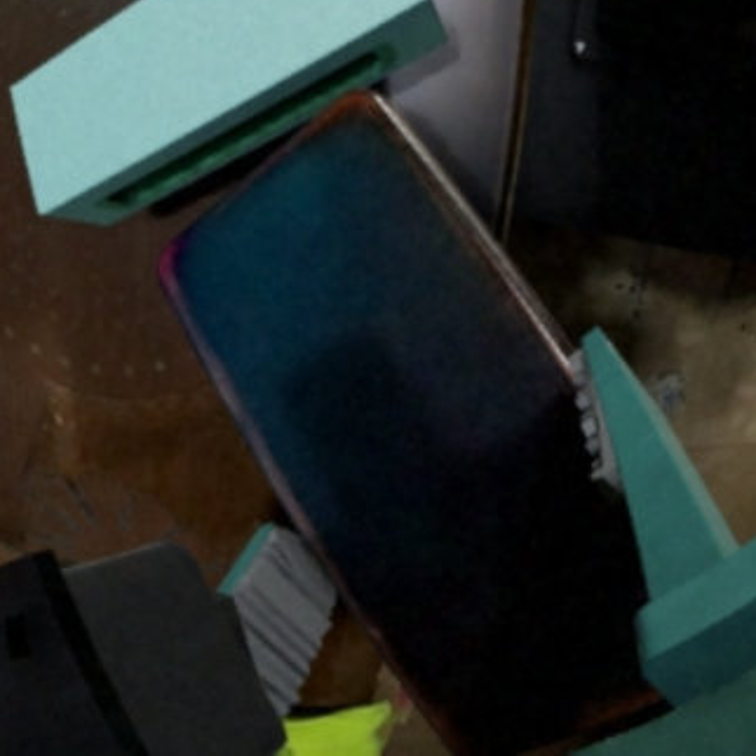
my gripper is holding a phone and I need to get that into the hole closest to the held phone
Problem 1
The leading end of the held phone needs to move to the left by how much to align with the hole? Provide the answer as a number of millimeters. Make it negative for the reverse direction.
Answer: -0.5
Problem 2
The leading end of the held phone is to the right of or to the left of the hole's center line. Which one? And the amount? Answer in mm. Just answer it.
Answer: left, 0.5 mm
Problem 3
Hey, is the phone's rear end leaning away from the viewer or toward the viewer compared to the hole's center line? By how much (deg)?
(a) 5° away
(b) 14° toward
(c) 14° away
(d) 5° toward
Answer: d
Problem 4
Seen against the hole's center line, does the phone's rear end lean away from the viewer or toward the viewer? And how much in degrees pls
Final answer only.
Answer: toward, 5°
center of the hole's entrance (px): (240, 136)
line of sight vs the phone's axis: 67°
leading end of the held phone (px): (253, 175)
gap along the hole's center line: 11.5 mm
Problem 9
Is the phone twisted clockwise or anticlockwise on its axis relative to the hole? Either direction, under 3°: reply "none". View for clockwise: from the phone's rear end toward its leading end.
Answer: anticlockwise
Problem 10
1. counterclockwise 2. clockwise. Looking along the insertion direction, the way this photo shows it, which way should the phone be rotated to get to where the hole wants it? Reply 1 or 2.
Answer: 2
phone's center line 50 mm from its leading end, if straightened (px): (333, 372)
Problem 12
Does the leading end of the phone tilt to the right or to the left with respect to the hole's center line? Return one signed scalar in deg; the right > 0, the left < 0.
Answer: -9
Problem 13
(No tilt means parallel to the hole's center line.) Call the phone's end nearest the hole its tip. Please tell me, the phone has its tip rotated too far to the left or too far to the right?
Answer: Too far to the left.
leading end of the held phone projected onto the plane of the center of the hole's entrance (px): (237, 134)
